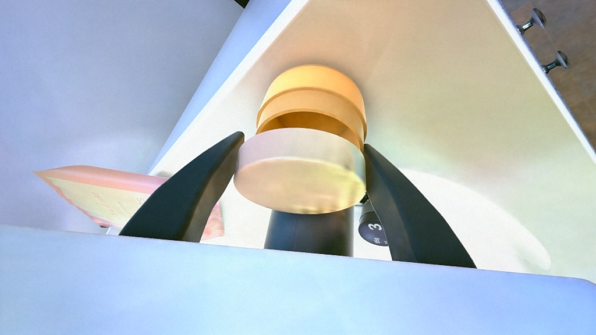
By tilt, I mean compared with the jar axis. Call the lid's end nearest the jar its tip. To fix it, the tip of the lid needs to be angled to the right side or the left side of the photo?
It needs to be angled to the right side.

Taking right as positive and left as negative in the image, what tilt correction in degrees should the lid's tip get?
4°

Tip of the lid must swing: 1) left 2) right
2

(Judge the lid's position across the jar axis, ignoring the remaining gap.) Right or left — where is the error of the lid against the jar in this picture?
Left

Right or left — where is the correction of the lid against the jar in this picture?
Right

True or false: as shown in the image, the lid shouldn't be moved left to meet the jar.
True

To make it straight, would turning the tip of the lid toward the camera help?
No
